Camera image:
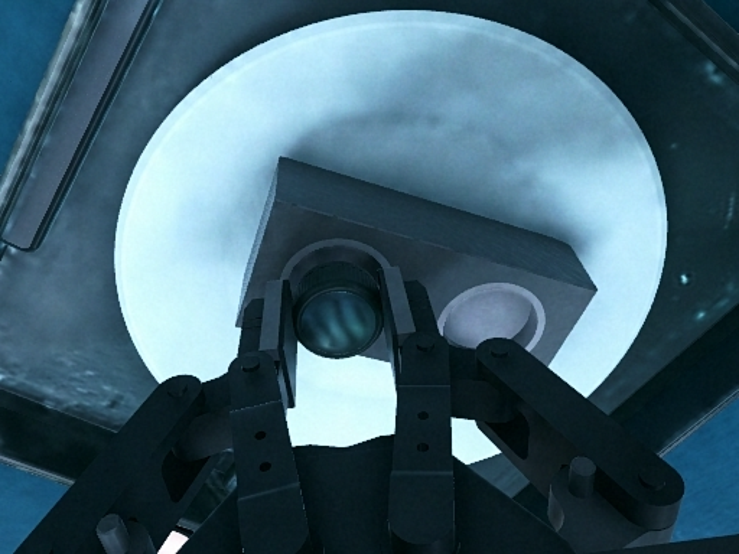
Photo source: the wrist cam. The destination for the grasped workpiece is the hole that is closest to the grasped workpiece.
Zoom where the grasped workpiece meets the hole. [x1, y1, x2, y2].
[230, 150, 440, 360]
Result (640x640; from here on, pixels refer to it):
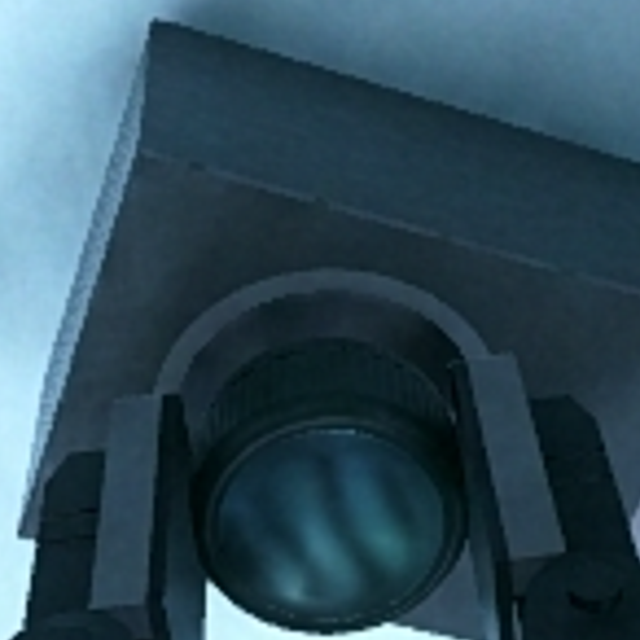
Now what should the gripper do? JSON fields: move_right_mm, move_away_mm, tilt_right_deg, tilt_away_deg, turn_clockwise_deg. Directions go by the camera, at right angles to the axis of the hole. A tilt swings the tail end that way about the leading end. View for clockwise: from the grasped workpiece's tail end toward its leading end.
{"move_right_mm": 0.4, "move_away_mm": 0.0, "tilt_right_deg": -1, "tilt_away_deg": 5, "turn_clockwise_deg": 0}
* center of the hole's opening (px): [329, 422]
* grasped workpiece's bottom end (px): [326, 451]
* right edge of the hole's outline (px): [482, 416]
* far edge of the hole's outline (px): [334, 544]
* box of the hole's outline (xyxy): [174, 290, 482, 544]
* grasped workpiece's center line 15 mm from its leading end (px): [331, 524]
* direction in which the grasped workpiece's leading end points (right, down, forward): [-0.08, -0.48, 0.88]
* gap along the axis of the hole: 0.54 cm
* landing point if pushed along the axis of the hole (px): [325, 423]
